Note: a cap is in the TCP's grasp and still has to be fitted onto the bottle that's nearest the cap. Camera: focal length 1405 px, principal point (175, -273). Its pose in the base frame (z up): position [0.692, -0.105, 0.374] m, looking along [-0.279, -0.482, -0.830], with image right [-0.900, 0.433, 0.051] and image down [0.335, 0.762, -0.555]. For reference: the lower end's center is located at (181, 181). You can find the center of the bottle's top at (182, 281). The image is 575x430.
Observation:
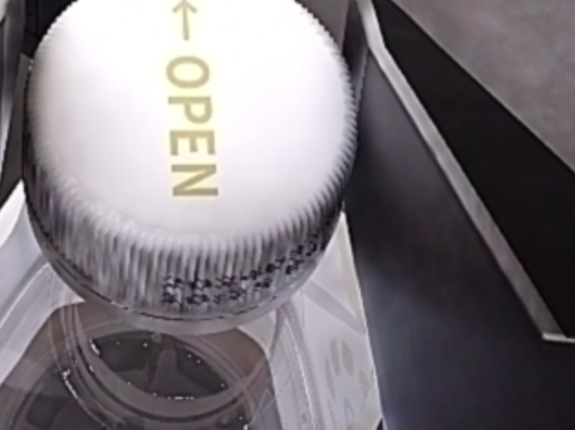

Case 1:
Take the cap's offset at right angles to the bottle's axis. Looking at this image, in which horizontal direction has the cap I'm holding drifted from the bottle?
To the left.

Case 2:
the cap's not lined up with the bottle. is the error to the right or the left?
to the left

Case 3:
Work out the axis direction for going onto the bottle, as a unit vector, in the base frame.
[0.00, 0.00, -1.00]

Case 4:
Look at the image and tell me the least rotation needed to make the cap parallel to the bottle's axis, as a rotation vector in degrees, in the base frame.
[-12, 7, 0]

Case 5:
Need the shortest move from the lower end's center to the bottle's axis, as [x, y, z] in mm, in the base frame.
[-0.7, 2.8, 0.0]

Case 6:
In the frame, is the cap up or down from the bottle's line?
It's up from the line in the frame.

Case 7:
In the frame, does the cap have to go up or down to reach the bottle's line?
It has to go down in the frame.

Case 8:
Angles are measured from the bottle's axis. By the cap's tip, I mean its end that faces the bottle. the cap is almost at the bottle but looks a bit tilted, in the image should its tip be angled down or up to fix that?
its tip should be angled up.

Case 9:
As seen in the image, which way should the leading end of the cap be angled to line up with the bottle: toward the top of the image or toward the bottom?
top

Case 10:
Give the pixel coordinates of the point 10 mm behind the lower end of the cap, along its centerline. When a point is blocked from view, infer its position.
(189, 124)

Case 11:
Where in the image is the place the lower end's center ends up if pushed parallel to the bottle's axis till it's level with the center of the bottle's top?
(166, 260)

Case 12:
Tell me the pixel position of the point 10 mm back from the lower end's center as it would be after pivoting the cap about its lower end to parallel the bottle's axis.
(187, 149)
